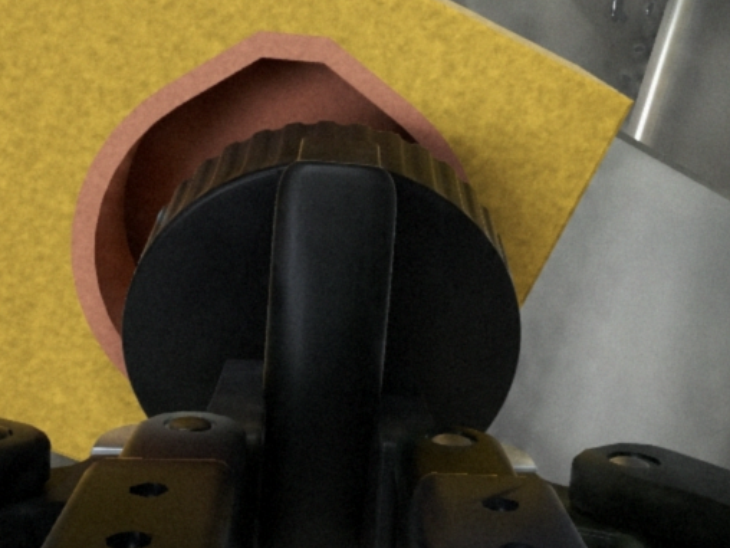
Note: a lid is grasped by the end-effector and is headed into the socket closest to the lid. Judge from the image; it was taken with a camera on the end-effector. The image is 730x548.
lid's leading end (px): (328, 294)
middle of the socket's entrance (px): (281, 259)
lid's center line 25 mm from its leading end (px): (324, 362)
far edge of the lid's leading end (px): (316, 445)
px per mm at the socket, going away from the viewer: 4.9
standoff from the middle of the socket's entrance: 5.5 mm
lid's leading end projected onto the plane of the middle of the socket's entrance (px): (328, 284)
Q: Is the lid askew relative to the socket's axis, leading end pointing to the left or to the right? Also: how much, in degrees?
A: 1° right
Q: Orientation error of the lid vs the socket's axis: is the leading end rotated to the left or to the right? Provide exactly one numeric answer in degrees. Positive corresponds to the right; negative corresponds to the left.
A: +1
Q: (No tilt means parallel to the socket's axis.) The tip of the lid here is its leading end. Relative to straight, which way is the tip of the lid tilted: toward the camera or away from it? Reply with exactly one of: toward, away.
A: toward
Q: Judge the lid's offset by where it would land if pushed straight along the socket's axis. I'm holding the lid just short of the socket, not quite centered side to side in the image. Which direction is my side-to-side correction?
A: Leftward.
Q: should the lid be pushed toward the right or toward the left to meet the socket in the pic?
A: toward the left
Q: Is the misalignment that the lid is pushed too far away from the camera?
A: Yes
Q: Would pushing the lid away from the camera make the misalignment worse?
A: Yes
